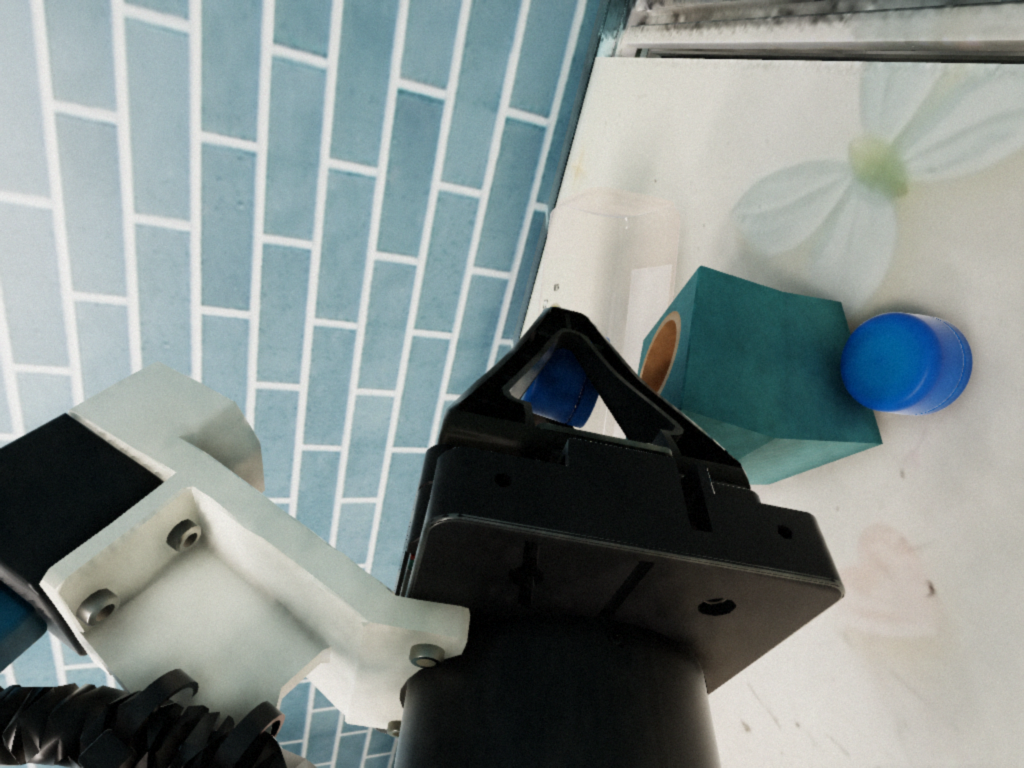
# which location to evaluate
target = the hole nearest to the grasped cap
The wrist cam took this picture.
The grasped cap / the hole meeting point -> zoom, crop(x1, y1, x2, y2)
crop(440, 240, 810, 610)
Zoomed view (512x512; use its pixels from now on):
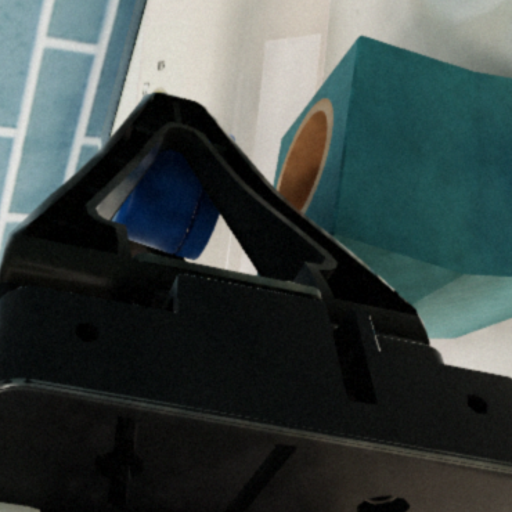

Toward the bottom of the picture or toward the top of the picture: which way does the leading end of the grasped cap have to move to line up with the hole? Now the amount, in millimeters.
up, 12.9 mm

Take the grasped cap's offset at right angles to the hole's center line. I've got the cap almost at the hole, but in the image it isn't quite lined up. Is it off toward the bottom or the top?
bottom

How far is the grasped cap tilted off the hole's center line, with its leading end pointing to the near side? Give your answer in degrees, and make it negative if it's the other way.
0

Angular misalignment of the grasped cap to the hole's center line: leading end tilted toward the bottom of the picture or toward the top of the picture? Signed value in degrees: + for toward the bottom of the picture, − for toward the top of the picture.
0

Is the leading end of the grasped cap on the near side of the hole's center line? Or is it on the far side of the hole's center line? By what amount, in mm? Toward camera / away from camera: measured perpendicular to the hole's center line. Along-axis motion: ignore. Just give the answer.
near side, 21.7 mm

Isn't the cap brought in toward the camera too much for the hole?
Yes
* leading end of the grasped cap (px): [213, 197]
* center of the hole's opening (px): [300, 169]
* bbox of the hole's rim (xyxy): [276, 110, 327, 228]
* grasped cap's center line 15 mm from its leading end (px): [151, 178]
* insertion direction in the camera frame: [0.95, 0.30, 0.03]
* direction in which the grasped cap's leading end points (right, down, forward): [0.96, 0.29, 0.03]
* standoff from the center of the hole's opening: 23.0 mm
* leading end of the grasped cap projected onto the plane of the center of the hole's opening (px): [307, 227]
